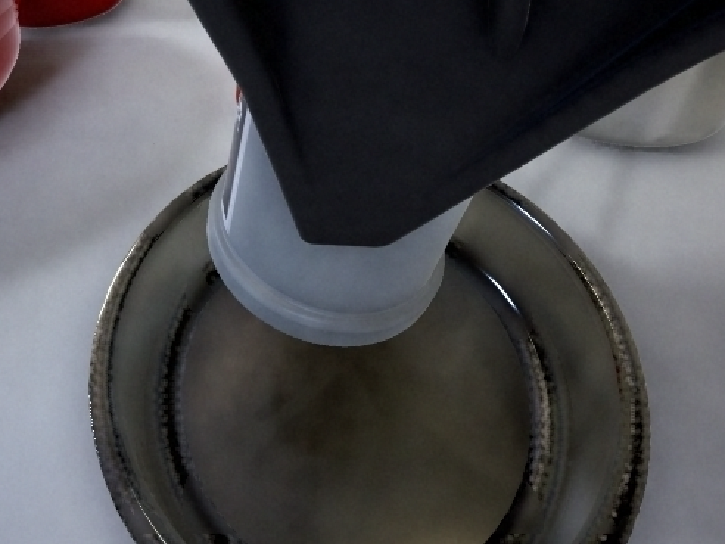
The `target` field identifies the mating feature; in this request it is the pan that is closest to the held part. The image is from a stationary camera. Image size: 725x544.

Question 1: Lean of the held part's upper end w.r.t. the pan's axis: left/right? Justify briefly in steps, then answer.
Leading end at (322, 236)
10 mm back along its center line: (334, 203)
If it were straight, that would be at (322, 200)
The difference has a component of 11.4 px right
At about 5.26 px/mm, that's 11.4 / 5.26 = 2.2 mm
Its upper end leans asin(2.2 / 10) = 13° that way, so its leading end points left
Final answer: right
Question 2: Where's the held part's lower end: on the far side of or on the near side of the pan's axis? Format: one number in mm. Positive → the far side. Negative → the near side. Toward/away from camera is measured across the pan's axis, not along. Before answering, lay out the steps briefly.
Leading end at (322, 236), pan at (355, 287)
Gap along the axis ≈ 6.3 mm
Pushed straight in, it lands at (323, 256)
Its miss has a component of 29.7 px to the far side
Scale that way ≈ 4.14 px/mm
Offset = 29.7 / 4.14 = 7.2 mm
Final answer: 7.2
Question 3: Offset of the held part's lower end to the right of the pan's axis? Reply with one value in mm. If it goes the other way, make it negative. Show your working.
Leading end at (322, 236), pan at (355, 287)
Gap along the axis ≈ 6.3 mm
Pushed straight in, it lands at (323, 256)
Its miss has a component of 33.1 px left
Scale that way ≈ 4.92 px/mm
Offset = 33.1 / 4.92 = 6.7 mm
Final answer: -6.7
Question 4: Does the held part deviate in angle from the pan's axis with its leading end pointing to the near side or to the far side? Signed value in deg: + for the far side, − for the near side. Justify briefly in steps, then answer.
If it were straight, the held part would be seen about 41° from end-on
It's seen about 40° from end-on
Its upper end leans 41 - 40 = 1° to the near side, so its leading end points to the far side
Final answer: 1
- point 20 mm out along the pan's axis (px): (359, 216)
